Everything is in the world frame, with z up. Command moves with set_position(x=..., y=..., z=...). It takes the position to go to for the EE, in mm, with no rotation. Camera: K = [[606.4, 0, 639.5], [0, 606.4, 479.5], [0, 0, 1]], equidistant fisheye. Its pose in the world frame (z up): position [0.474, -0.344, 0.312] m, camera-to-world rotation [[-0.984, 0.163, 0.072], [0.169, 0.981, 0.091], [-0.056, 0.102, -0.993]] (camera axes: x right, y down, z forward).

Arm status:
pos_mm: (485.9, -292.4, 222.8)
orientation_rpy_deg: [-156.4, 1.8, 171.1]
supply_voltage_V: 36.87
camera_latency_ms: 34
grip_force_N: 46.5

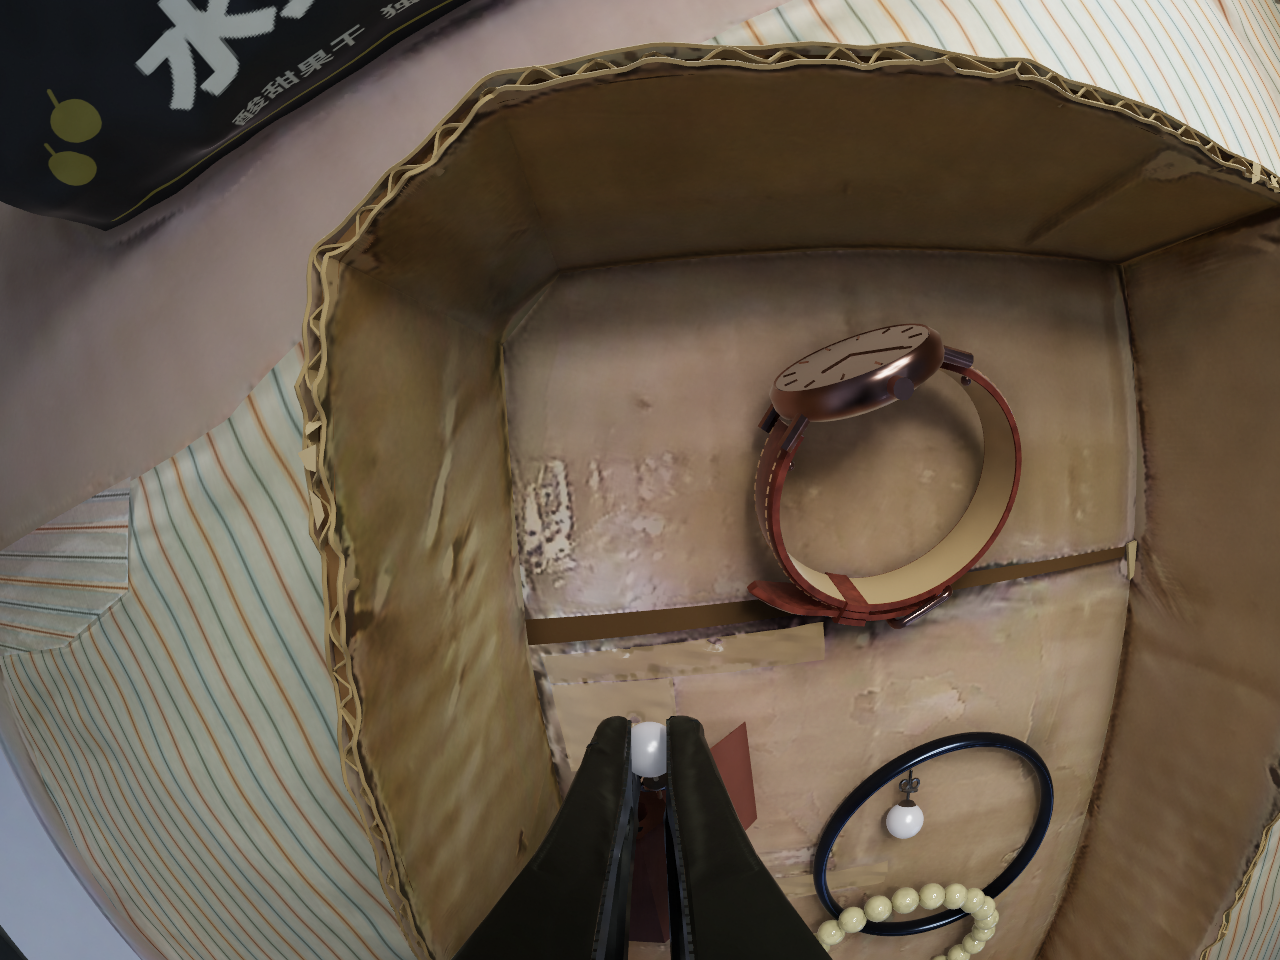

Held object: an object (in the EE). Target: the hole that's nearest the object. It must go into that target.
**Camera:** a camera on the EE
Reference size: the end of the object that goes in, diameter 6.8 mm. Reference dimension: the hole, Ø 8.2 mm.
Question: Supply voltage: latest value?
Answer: 36.87 V
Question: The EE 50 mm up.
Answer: set_position(x=485.9, y=-292.4, z=272.8)
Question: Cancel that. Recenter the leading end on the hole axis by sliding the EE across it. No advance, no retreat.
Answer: set_position(x=492.9, y=-292.4, z=221.7)
